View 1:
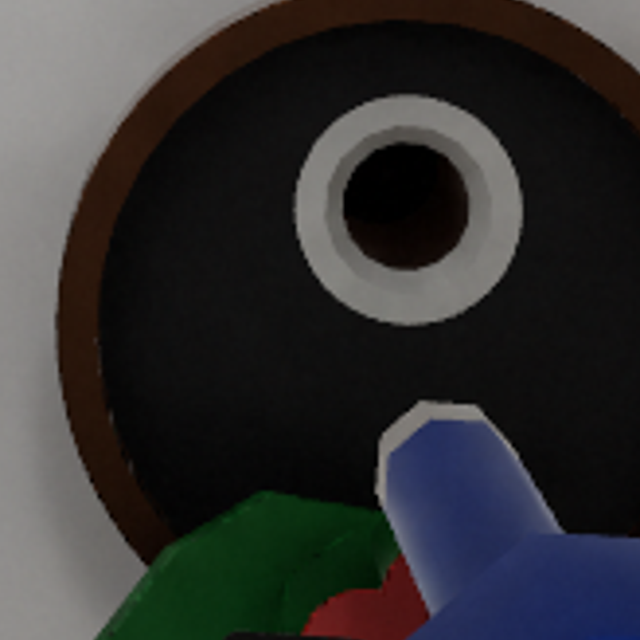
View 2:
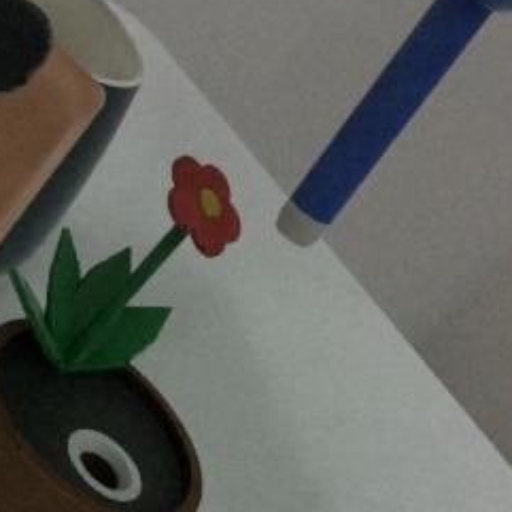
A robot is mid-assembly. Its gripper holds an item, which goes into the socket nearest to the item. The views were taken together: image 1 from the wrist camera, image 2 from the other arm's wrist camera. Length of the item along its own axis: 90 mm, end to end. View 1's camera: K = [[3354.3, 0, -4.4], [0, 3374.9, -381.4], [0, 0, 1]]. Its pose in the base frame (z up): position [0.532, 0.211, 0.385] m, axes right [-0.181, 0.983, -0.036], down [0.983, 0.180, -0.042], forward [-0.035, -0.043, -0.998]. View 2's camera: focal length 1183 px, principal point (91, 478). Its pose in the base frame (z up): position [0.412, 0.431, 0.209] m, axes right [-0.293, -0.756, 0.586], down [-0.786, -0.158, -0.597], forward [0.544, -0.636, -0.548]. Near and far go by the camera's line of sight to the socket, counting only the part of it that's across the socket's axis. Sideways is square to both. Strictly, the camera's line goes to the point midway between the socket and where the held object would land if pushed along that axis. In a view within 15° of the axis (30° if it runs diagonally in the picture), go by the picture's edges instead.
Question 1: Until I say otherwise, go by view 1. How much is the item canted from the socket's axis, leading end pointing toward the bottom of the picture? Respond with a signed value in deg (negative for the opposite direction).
-6

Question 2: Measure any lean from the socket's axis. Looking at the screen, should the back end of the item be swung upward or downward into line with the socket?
upward

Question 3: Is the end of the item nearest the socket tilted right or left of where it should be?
left

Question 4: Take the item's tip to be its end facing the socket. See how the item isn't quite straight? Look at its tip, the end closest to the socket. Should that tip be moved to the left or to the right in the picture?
Right

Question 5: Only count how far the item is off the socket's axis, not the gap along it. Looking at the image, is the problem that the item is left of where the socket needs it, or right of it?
It's left of it.

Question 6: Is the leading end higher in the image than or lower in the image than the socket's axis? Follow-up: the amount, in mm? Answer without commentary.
lower, 9.4 mm
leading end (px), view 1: (437, 457)
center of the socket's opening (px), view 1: (408, 210)
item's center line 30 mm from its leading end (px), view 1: (509, 595)
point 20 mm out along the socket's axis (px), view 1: (427, 239)
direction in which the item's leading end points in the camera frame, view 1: [-0.03, -0.06, 1.00]
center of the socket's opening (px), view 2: (105, 464)
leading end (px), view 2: (291, 234)
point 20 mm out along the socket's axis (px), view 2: (155, 413)
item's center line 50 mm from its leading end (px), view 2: (443, 31)
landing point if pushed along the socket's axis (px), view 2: (99, 435)
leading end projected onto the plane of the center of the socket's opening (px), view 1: (368, 307)
